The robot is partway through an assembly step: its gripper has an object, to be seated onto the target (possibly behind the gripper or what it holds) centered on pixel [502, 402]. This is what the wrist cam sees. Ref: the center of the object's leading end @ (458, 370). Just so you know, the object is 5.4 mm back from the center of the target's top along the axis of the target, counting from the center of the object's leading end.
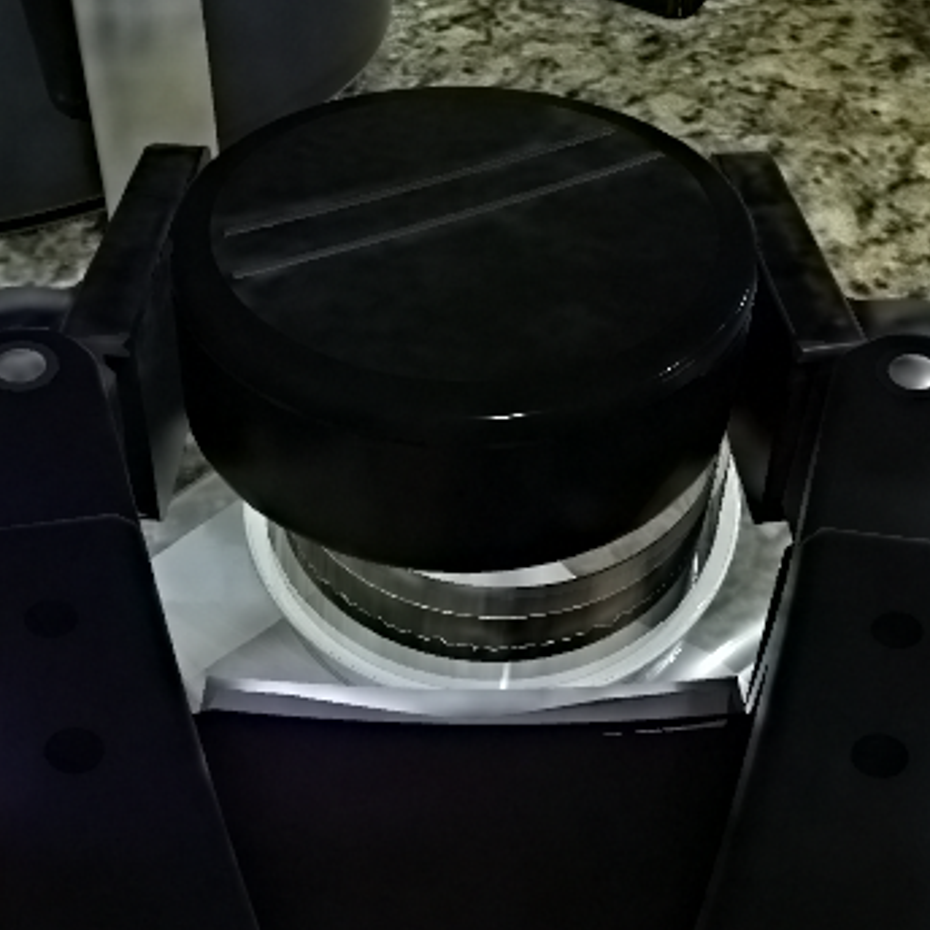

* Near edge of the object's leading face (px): (435, 577)
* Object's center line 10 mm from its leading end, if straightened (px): (461, 304)
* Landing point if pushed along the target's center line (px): (456, 404)

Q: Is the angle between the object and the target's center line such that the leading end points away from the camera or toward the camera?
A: Toward

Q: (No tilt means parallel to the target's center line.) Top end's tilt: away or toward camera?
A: away

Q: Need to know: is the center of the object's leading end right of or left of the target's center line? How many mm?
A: 5 mm left

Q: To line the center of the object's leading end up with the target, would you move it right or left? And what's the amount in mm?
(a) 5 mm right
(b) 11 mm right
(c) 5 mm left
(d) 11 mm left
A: a
